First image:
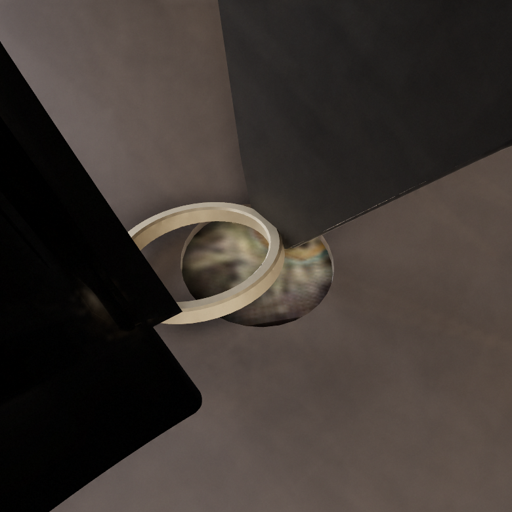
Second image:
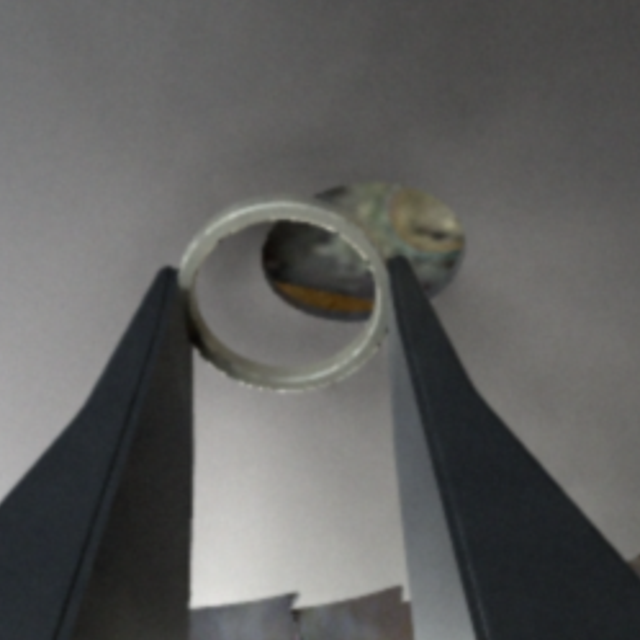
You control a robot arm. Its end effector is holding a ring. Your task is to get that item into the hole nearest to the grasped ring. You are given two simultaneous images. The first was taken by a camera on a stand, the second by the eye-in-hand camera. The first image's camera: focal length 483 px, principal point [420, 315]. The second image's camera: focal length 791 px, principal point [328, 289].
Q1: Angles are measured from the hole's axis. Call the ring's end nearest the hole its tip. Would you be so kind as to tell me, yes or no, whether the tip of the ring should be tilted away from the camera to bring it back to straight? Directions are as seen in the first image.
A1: Yes

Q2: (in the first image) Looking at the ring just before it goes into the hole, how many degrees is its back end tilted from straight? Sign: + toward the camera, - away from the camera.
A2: -17°

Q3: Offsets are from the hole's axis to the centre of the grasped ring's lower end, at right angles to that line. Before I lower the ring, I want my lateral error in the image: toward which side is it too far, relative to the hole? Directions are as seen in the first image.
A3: The left.

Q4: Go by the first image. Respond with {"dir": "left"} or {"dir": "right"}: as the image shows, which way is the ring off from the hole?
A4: {"dir": "left"}

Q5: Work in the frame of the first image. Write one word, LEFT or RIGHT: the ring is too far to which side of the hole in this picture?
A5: LEFT

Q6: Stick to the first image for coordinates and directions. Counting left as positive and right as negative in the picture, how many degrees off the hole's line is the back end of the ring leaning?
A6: 11°

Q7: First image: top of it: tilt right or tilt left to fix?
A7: right

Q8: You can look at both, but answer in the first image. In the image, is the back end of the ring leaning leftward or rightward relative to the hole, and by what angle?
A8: Leftward, 11°

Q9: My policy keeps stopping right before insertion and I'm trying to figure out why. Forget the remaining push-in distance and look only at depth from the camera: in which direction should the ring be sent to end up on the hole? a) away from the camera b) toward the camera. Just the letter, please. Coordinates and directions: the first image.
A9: a

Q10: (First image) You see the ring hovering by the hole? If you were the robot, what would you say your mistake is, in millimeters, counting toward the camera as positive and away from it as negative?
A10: +4.4 mm
